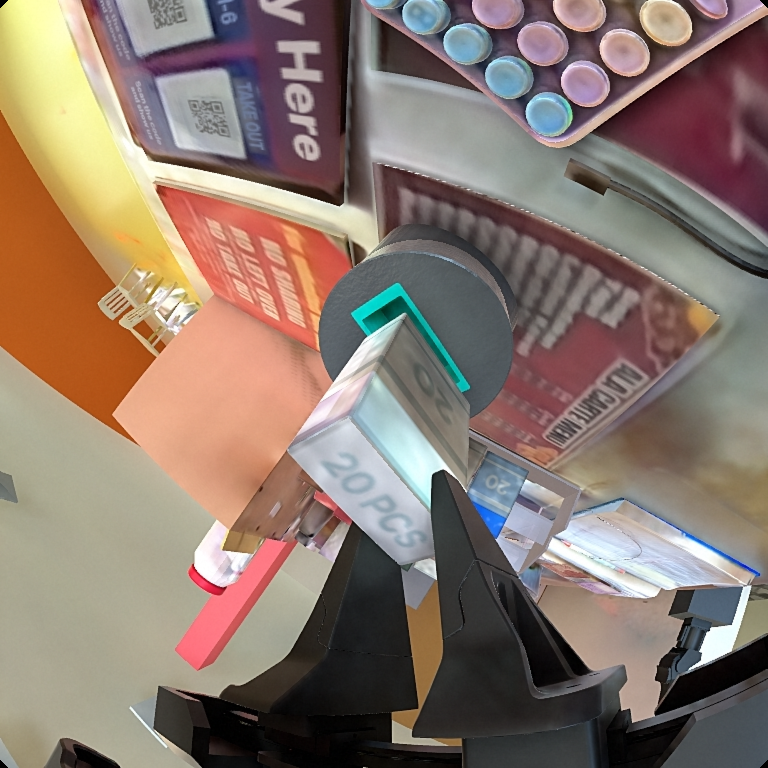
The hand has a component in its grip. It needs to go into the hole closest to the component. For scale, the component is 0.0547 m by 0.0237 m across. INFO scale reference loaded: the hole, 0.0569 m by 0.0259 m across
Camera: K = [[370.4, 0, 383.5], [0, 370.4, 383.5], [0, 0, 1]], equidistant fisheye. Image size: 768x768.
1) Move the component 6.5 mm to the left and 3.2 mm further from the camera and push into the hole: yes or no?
No. Swing the component's back end 3.7 degrees further from the camera, pivoting on its leading end. Then make that move, and guide it straight in.
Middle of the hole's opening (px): [412, 351]
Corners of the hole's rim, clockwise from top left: [361, 320], [400, 294], [460, 381], [421, 400]
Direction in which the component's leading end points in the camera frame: [0.21, -0.46, 0.86]
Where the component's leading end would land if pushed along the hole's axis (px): [425, 349]
